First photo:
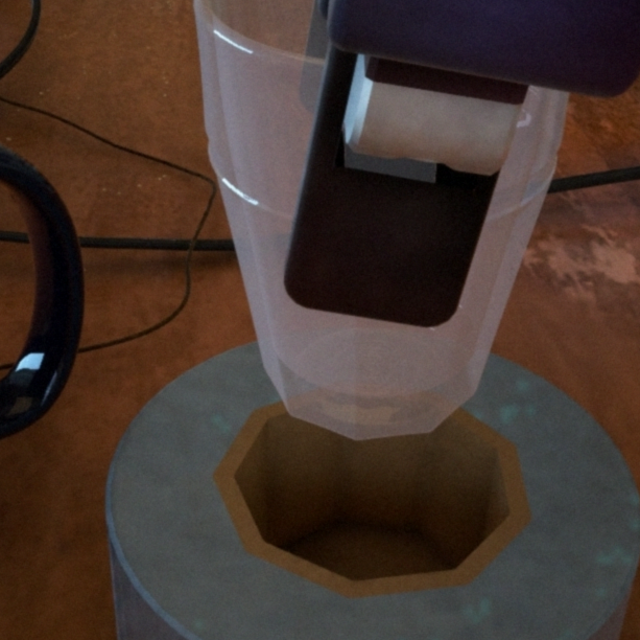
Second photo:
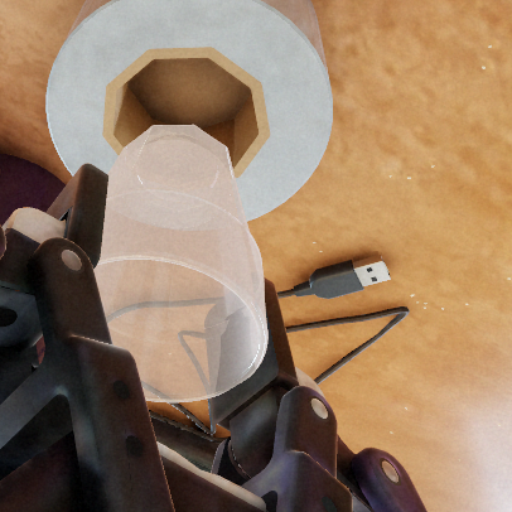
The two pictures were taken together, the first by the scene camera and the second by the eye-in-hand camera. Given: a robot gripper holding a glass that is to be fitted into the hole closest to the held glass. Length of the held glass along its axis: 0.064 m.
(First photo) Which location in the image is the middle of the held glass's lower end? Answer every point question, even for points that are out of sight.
(370, 374)
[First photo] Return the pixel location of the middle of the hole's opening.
(372, 478)
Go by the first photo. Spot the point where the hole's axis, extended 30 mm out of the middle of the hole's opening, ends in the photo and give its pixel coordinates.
(383, 337)
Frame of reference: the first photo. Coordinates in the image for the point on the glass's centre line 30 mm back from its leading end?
(378, 213)
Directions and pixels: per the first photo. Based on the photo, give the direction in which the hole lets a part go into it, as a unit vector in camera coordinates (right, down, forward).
[-0.02, 0.82, 0.57]
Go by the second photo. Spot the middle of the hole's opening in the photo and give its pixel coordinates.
(183, 122)
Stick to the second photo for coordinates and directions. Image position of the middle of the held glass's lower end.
(176, 168)
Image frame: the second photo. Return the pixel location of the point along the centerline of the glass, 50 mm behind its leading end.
(158, 292)
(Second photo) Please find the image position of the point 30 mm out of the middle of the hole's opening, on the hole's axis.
(175, 176)
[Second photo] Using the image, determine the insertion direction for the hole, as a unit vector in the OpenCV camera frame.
[0.17, -0.60, 0.78]
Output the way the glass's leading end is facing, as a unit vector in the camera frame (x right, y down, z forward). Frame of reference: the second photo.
[0.17, -0.62, 0.77]
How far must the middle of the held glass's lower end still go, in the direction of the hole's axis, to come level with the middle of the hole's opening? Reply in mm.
23.3 mm
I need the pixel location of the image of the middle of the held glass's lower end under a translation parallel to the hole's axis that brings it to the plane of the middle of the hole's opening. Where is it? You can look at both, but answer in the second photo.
(182, 127)
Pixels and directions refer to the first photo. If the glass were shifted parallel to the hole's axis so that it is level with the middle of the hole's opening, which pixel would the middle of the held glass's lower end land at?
(363, 481)
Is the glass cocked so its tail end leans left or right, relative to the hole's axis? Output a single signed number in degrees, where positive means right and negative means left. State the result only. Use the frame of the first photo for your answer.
-1
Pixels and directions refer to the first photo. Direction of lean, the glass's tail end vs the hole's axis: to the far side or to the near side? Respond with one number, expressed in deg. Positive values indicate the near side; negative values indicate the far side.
1
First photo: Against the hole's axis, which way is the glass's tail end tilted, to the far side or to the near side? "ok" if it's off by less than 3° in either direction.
ok
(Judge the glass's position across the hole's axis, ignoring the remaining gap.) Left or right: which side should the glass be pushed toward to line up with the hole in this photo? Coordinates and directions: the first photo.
right
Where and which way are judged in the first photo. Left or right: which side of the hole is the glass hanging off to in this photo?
left
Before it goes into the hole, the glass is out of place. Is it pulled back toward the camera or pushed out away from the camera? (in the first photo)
Pulled back
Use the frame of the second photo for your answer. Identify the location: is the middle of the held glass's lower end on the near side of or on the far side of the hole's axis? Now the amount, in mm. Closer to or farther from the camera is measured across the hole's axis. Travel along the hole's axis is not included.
Far side, 1.9 mm
